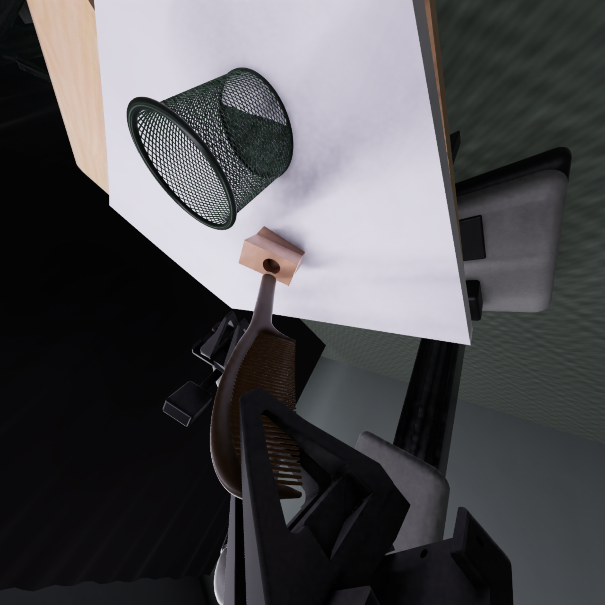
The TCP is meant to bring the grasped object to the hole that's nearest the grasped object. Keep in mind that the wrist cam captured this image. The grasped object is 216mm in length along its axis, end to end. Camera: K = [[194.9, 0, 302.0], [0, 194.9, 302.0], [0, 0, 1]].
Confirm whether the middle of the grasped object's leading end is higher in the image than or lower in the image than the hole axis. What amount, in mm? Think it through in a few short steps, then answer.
Leading end at [269, 275], hole at [271, 266]
Gap along the axis ≈ 11.8 mm
Pushed straight in, it lands at [272, 272]
Its miss has a component of 6.5 px toward the bottom of the picture
Scale that way ≈ 0.7 px/mm
Offset = 6.5 / 0.7 = 9.3 mm
Final answer: 9.3 mm lower

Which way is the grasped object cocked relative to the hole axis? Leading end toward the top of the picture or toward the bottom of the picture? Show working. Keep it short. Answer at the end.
Leading end at [269, 275]
50 mm back along its center line: [266, 295]
If it were straight, that would be at [256, 291]
The difference has a component of 3.4 px toward the bottom of the picture
At about 0.81 px/mm, that's 3.4 / 0.81 = 4.2 mm
Its back end leans asin(4.2 / 50) = 5° that way, so its leading end points toward the top of the picture
Final answer: Up

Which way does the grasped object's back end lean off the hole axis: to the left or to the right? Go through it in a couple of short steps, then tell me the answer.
Leading end at [269, 275]
50 mm back along its center line: [266, 295]
If it were straight, that would be at [256, 291]
The difference has a component of 8.6 px to the right
At about 0.86 px/mm, that's 8.6 / 0.86 = 10.0 mm
Its back end leans asin(10.0 / 50) = 12° that way, so its leading end points to the left
Final answer: Right
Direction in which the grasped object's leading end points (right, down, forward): [-0.06, -0.55, 0.84]
